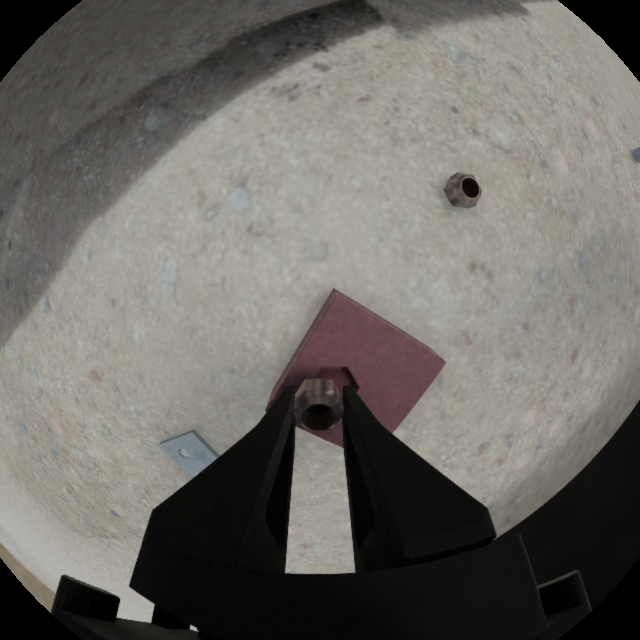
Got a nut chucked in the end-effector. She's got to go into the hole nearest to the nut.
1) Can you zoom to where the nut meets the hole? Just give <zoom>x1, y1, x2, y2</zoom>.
<zoom>230, 300, 370, 440</zoom>
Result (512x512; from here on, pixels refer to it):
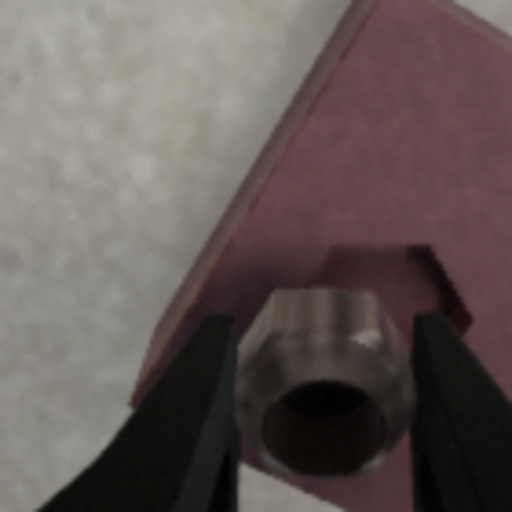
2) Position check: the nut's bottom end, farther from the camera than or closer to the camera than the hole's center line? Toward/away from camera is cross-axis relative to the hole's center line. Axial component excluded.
closer
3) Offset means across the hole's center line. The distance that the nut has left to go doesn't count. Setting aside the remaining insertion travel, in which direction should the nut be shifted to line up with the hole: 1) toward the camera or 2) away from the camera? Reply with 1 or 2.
2
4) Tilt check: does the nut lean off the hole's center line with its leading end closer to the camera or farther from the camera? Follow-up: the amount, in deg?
1° closer
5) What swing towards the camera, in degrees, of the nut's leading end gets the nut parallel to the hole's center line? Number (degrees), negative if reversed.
-1
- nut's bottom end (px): (323, 356)
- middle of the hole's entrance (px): (379, 320)
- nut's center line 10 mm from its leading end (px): (323, 402)
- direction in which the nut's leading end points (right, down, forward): [-0.01, -0.25, 0.97]
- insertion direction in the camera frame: [0.00, -0.23, 0.97]
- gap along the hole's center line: 23.8 mm
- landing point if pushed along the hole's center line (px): (323, 273)
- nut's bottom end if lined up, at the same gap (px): (388, 409)
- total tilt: 1°
